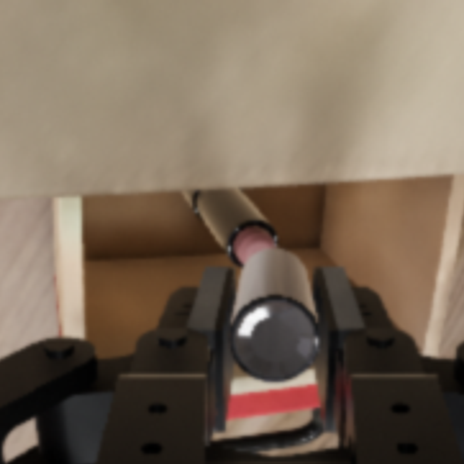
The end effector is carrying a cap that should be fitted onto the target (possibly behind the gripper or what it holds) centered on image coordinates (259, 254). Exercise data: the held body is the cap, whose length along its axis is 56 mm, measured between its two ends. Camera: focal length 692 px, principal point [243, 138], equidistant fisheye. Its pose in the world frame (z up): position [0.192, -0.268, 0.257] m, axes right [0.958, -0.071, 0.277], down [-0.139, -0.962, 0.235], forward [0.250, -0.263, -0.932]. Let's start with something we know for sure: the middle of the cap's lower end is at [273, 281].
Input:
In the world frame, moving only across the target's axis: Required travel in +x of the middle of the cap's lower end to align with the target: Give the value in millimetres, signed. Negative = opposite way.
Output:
0.2

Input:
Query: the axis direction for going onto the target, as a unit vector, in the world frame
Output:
[0.00, 0.00, -1.00]

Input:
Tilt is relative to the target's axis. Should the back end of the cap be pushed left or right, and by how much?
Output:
Right, 18°

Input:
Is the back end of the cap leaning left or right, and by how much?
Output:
Left, 18°

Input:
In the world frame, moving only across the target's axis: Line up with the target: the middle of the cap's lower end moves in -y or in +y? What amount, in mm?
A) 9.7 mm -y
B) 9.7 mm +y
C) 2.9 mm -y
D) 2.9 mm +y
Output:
D

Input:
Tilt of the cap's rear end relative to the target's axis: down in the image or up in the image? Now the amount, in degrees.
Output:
up, 14 degrees

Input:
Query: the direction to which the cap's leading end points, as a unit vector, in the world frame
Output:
[0.29, -0.26, -0.92]

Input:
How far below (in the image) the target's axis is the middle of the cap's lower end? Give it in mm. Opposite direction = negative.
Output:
2.9

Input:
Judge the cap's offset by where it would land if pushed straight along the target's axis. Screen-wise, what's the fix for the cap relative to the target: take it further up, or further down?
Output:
Take it further up on the screen.

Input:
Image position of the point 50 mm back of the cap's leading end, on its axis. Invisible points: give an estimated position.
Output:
[274, 332]

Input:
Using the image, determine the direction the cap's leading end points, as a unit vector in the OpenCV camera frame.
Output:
[0.04, 0.00, 1.00]

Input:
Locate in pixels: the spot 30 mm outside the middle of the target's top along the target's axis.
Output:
[295, 299]

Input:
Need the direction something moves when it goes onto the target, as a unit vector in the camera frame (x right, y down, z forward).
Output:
[-0.28, -0.23, 0.93]

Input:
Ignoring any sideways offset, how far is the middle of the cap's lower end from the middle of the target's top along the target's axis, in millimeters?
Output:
12.5 mm

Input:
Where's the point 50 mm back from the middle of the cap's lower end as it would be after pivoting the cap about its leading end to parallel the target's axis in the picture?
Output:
[347, 377]

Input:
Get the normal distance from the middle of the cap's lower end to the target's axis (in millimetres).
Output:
2.9 mm
